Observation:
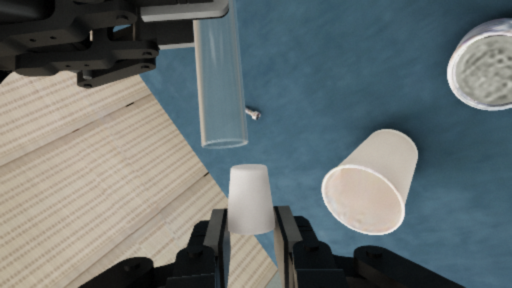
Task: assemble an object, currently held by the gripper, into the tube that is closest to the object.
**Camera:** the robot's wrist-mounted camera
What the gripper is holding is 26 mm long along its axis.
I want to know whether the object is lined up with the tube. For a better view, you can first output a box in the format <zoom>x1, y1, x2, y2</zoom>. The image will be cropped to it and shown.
<zoom>180, 110, 320, 250</zoom>
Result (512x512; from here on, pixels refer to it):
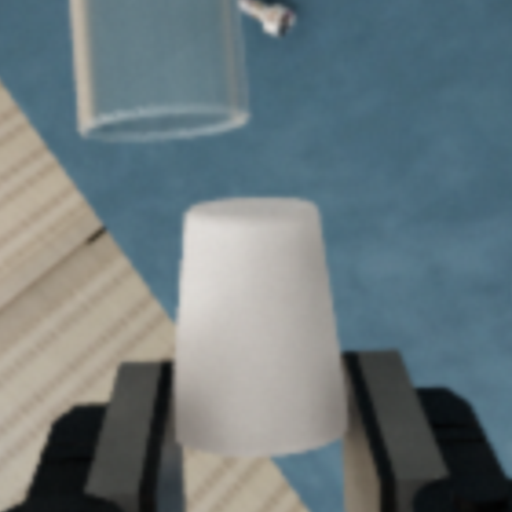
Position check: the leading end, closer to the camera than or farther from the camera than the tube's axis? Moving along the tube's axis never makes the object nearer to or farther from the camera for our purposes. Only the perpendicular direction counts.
Closer
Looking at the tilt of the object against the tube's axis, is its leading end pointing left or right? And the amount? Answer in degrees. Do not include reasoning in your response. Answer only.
Right, 3°
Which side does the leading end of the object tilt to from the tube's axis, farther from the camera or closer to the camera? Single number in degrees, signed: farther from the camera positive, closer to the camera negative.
-13
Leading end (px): (251, 206)
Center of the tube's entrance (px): (165, 128)
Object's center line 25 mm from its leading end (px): (259, 419)
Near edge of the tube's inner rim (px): (162, 116)
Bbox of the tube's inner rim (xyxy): [89, 114, 241, 140]
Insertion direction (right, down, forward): [-0.09, -0.98, 0.15]
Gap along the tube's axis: 11.4 mm
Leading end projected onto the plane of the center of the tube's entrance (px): (243, 108)
